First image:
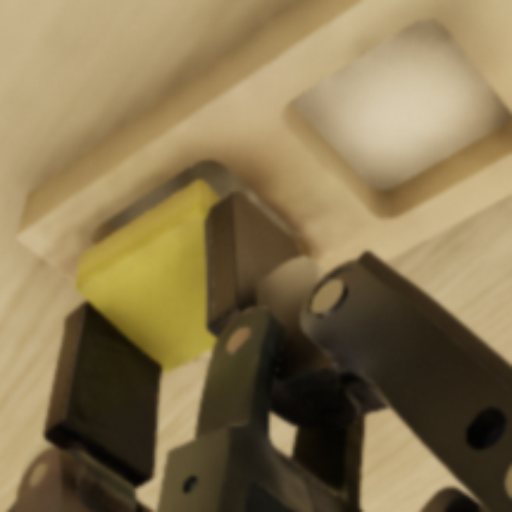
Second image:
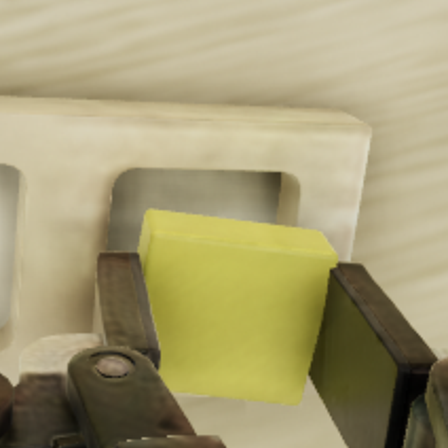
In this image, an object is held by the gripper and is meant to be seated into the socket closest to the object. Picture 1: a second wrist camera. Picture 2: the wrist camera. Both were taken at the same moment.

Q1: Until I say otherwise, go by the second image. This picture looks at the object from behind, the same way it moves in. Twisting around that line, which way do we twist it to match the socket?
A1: Counterclockwise.
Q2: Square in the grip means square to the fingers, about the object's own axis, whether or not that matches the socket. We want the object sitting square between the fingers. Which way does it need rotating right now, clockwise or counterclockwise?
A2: It needs rotating counterclockwise, by 6°.
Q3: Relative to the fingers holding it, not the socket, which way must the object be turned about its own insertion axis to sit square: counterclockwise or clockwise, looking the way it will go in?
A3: Counterclockwise
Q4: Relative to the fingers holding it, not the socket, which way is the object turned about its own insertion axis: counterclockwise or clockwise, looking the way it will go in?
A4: Clockwise
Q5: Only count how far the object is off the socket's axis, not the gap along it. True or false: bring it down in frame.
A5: False
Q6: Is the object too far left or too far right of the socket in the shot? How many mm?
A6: Right, 1.8 mm
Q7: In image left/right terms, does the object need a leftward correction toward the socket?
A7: Yes
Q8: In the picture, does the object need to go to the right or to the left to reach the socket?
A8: It needs to go to the left.
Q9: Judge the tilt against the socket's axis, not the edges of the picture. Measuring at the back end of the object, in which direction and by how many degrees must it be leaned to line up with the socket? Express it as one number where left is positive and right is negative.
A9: -7°
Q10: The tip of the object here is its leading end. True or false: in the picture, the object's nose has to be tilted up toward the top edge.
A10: False
